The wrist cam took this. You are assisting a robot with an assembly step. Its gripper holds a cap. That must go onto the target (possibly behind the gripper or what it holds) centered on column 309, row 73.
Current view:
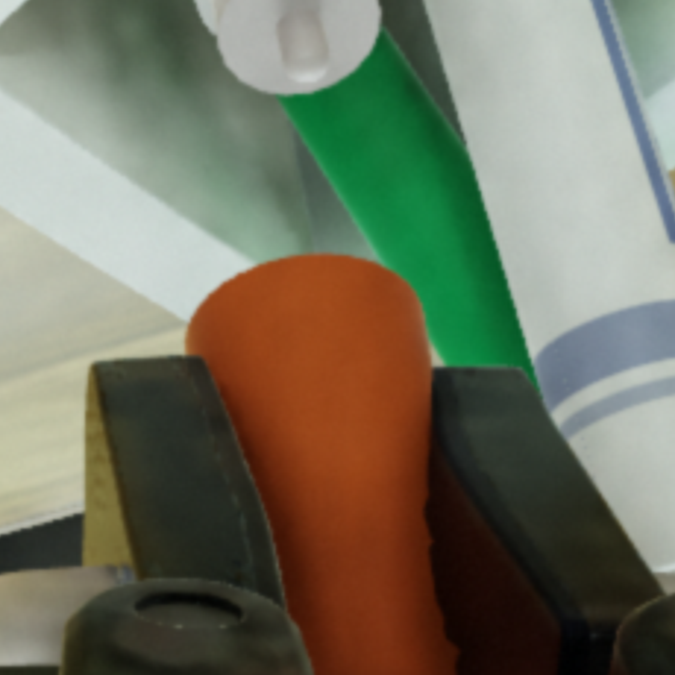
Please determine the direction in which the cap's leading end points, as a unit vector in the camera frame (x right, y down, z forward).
[0.00, -0.84, 0.55]
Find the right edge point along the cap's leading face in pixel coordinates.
[423, 306]
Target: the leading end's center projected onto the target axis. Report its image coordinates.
[375, 337]
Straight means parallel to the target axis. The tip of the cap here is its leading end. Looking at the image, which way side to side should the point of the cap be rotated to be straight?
Left
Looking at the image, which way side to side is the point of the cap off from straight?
Right
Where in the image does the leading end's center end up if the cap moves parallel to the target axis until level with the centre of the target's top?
[242, 66]
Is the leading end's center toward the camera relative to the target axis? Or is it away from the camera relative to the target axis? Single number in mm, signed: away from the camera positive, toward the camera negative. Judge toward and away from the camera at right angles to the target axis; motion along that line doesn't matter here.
-3
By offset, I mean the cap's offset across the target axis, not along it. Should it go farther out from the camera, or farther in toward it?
Farther out from the camera, 3 mm.
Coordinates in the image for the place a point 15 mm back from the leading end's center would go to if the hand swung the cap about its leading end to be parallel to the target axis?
[343, 508]
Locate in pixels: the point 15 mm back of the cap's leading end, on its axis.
[327, 511]
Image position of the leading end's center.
[303, 330]
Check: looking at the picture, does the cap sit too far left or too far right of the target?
Too far left
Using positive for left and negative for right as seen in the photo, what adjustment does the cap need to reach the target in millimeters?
-5 mm
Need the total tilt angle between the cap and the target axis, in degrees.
4
